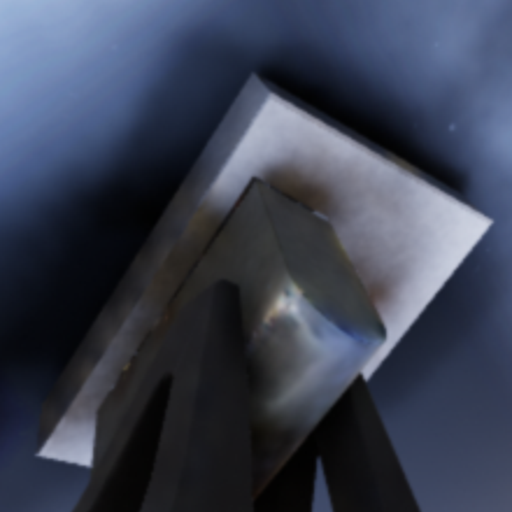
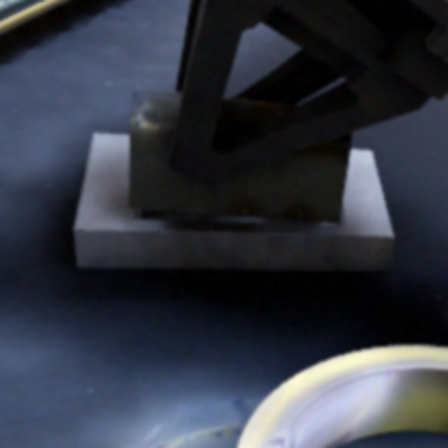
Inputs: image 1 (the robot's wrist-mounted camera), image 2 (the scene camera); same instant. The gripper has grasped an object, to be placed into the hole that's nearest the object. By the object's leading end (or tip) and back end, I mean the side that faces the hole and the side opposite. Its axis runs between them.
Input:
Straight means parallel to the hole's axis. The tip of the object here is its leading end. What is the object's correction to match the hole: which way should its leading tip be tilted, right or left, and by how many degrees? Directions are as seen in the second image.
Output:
Right, 3 degrees
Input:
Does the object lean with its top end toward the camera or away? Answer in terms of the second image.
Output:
toward
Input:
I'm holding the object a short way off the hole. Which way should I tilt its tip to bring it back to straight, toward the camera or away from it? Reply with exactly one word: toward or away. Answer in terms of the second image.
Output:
toward
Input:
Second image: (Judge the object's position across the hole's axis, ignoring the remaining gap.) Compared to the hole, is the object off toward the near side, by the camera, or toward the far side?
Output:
Toward the near side, 1.7 mm.
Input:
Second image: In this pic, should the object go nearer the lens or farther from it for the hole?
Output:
Farther
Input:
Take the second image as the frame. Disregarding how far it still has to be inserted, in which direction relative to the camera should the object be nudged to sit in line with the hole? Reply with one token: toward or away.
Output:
away
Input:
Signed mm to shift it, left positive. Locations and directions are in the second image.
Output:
-1.7 mm
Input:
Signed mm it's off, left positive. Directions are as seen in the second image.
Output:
1.7 mm
